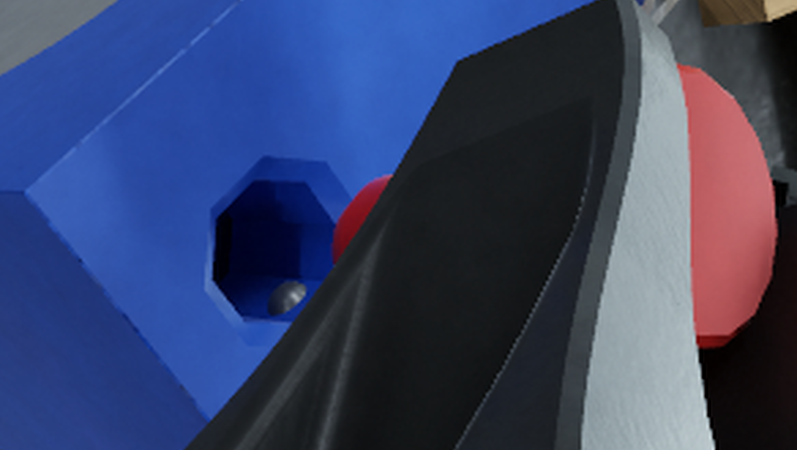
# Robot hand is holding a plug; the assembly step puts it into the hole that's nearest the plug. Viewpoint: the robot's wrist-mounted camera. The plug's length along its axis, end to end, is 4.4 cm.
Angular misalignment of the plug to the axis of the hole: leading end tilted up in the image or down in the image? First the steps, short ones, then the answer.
Leading end at [372, 253]
30 mm back along its center line: [585, 220]
If it were straight, that would be at [567, 264]
The difference has a component of 44.9 px up in the image
At about 10.48 px/mm, that's 44.9 / 10.48 = 4.3 mm
Its tail end leans asin(4.3 / 30) = 8° that way, so its leading end points down in the image
=> down

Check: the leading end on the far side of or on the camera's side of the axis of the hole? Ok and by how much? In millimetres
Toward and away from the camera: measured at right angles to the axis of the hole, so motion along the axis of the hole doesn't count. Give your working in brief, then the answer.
Leading end at [372, 253], hole at [288, 252]
Gap along the axis ≈ 19.1 mm
Pushed straight in, it lands at [272, 247]
Its miss has a component of 16.3 px towards the camera
Scale that way ≈ 7.13 px/mm
Offset = 16.3 / 7.13 = 2.3 mm
=> 2.3 mm to the camera's side

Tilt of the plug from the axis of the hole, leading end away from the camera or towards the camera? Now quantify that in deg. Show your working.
Leading end at [372, 253]
30 mm back along its center line: [585, 220]
If it were straight, that would be at [567, 264]
The difference has a component of 18.2 px away from the camera
At about 7.33 px/mm, that's 18.2 / 7.33 = 2.5 mm
Its tail end leans asin(2.5 / 30) = 5° that way, so its leading end points towards the camera
=> 5° towards
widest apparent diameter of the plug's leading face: 125 px
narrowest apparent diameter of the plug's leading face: 91 px
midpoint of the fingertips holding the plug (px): [654, 155]
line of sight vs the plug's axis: 43°
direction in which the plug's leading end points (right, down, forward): [-0.77, 0.18, 0.61]
